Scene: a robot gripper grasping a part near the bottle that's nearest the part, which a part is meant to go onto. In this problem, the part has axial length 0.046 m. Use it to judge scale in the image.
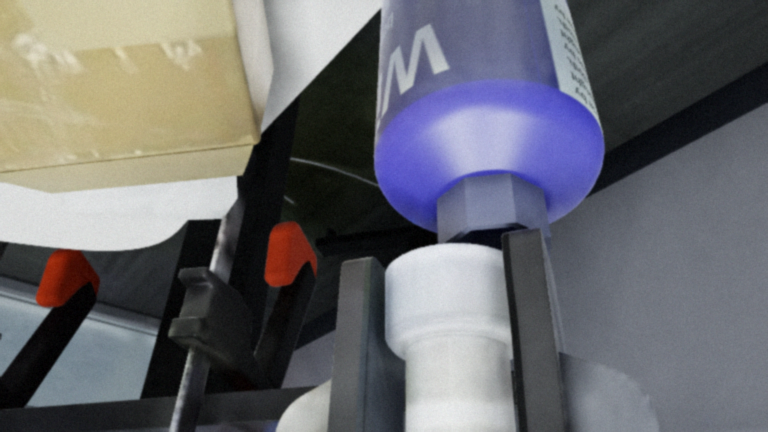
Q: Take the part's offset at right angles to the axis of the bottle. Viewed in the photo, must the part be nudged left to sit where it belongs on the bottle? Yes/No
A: No

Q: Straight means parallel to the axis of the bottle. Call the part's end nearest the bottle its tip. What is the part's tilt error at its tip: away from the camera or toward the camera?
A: The tip is off by 2.0° toward the camera.

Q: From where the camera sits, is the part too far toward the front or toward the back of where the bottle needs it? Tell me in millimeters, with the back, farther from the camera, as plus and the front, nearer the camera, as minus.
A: +4.3 mm

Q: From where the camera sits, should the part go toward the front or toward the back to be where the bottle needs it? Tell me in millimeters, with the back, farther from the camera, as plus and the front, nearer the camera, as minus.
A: -4.3 mm

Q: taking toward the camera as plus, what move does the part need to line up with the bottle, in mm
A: +4.3 mm
